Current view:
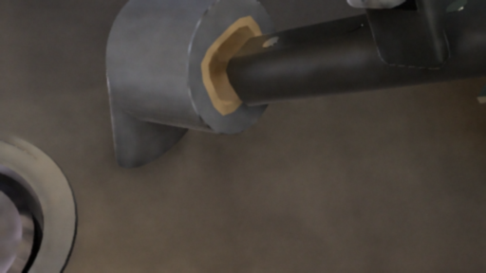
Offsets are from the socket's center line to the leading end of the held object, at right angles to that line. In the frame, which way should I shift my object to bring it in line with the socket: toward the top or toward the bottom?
top

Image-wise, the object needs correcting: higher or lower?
Higher

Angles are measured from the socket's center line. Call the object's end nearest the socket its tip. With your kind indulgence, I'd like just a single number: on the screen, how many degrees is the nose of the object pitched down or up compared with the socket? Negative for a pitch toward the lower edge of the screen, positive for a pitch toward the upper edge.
-11°

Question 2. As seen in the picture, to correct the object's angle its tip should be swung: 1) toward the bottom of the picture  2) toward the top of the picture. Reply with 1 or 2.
2

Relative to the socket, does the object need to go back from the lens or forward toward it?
Forward toward the lens, 4 mm.

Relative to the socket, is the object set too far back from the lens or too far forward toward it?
Too far back from the lens, 4 mm.

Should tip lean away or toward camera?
toward
